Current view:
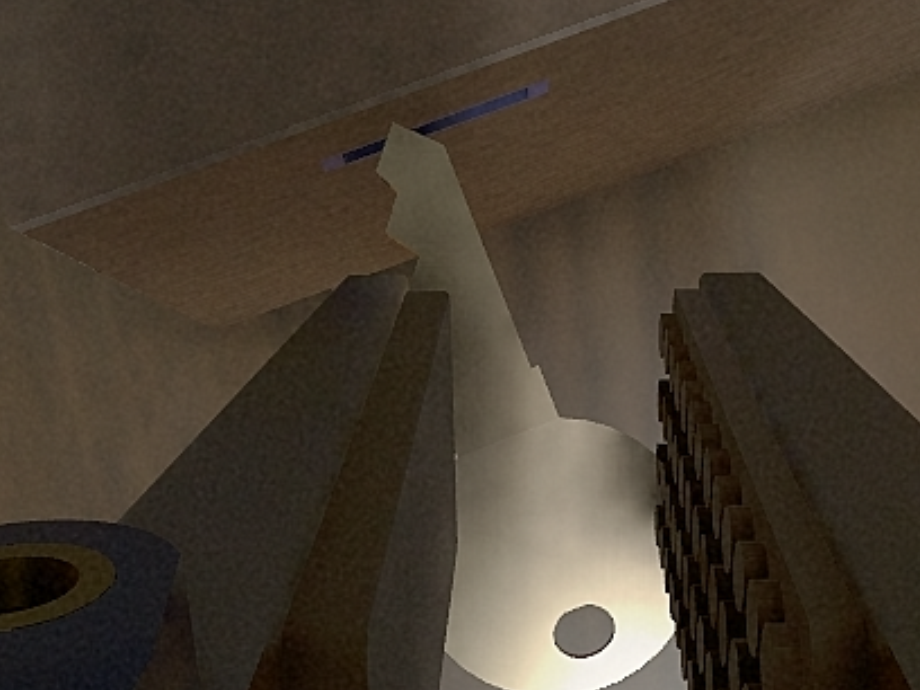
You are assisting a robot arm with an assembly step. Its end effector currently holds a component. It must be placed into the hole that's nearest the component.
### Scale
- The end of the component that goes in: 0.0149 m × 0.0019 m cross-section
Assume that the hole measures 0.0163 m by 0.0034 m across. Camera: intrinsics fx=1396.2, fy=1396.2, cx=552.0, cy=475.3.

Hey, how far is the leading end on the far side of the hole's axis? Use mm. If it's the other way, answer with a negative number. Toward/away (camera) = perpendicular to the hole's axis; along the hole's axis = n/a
-9.7

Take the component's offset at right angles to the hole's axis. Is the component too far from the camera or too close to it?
Too close to the camera, by 9.7 mm.
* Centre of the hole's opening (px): (435, 126)
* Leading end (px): (395, 124)
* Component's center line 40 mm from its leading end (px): (576, 618)
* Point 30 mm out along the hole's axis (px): (560, 466)
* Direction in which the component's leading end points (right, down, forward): [-0.34, -0.94, -0.02]
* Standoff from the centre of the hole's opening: 1.3 mm
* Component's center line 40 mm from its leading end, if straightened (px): (577, 618)
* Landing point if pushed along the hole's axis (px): (389, 108)
